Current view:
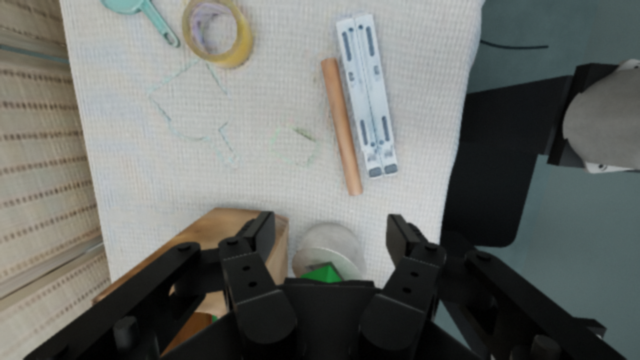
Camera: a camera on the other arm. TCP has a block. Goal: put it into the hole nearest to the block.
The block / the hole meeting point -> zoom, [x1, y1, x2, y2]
[280, 240, 380, 340]
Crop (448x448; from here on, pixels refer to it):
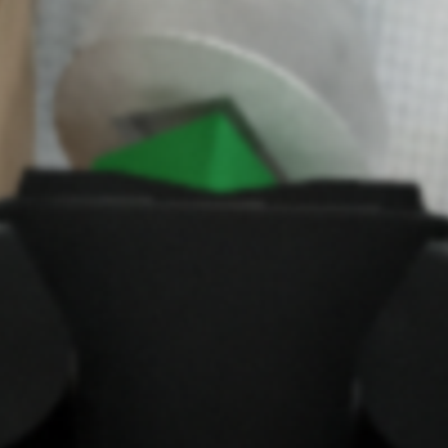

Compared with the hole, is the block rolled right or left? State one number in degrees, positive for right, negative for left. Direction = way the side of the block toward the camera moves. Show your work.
Across its leading end, its midline runs from (136, 208) to (263, 165)
Matched to the hole, that would run from (135, 207) to (264, 166)
So it's rolled about 2° left
Answer: -2

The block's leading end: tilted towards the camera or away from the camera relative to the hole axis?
Away

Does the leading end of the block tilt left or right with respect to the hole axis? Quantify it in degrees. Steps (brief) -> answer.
Leading end at (198, 187)
10 mm back along its center line: (194, 208)
If it were straight, that would be at (189, 208)
The difference has a component of 4.3 px right
At about 2.59 px/mm, that's 4.3 / 2.59 = 1.7 mm
Its rear end leans asin(1.7 / 10) = 10° that way, so its leading end points left
Answer: 10° left
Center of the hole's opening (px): (206, 162)
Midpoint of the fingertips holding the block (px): (178, 231)
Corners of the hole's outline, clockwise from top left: (107, 118), (229, 95), (308, 208), (185, 223)
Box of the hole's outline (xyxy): [107, 95, 308, 223]
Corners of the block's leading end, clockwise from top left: (92, 159), (220, 112), (304, 216), (178, 255)
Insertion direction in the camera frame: [0.34, -0.48, 0.81]
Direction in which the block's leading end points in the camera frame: [0.16, -0.46, 0.87]
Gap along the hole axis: 14.6 mm
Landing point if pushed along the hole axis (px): (209, 158)
